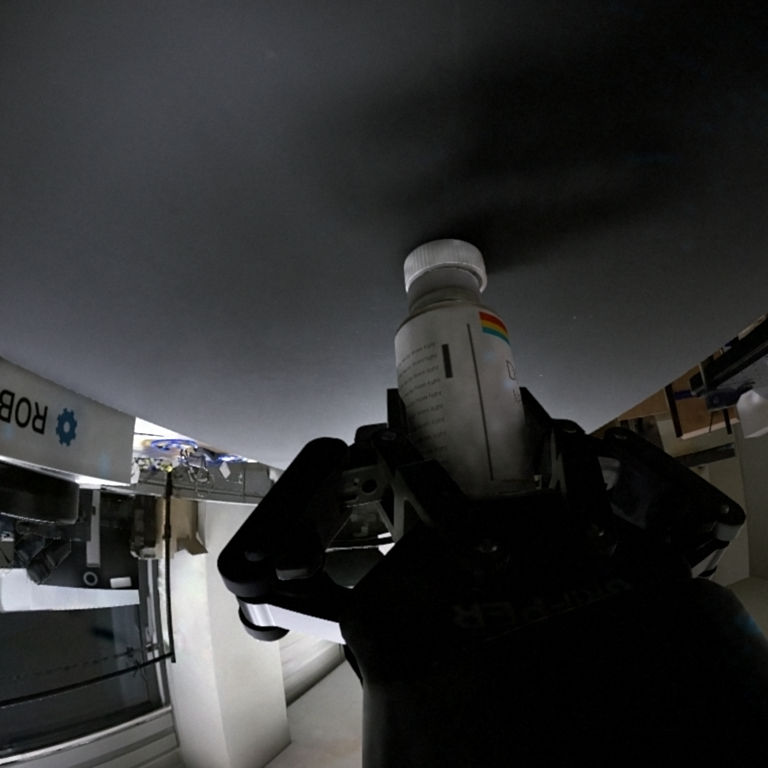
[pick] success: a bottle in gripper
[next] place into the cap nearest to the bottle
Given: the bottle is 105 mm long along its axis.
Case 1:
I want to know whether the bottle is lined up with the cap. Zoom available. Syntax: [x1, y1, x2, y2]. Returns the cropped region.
[200, 150, 570, 520]
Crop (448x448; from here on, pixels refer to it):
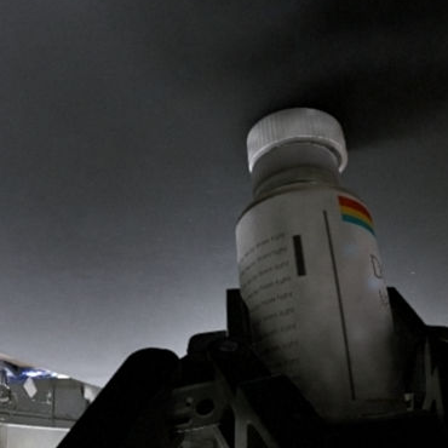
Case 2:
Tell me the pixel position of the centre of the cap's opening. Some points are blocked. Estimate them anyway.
(298, 165)
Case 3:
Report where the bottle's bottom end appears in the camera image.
(294, 171)
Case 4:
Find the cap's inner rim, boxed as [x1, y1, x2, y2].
[255, 140, 342, 187]
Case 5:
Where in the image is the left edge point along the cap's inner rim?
(255, 171)
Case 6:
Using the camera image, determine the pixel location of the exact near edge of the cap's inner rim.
(295, 140)
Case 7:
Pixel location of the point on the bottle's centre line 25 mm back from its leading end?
(303, 224)
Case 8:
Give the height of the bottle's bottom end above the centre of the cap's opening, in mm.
2.7
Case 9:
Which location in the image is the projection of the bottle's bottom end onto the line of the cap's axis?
(299, 171)
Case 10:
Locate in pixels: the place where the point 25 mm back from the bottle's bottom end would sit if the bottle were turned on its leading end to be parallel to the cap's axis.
(302, 228)
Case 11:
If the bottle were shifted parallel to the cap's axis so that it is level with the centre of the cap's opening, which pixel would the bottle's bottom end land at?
(293, 165)
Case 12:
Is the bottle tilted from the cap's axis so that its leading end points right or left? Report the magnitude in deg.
1.1 degrees left
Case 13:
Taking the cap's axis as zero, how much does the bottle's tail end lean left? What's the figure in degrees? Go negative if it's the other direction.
-1.1
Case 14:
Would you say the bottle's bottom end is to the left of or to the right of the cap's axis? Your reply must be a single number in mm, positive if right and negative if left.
-2.0
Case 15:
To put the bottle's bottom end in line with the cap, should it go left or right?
Right
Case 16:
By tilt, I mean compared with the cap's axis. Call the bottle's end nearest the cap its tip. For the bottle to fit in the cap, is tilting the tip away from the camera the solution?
No
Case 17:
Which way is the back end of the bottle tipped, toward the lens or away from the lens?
Toward the lens
